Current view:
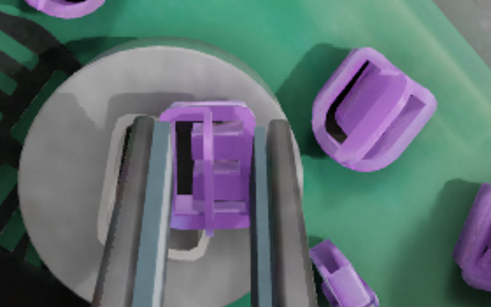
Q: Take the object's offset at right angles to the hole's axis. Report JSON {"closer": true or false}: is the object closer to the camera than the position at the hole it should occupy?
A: {"closer": true}
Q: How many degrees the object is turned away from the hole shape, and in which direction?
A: 11° counterclockwise
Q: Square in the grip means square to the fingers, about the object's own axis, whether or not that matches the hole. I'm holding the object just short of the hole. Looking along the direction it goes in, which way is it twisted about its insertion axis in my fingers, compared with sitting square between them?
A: Counterclockwise
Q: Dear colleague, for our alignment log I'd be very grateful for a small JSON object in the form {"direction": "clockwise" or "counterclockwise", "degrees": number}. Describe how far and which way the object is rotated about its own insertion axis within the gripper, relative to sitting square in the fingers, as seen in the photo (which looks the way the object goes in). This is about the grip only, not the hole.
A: {"direction": "counterclockwise", "degrees": 3}
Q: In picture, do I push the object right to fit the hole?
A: No
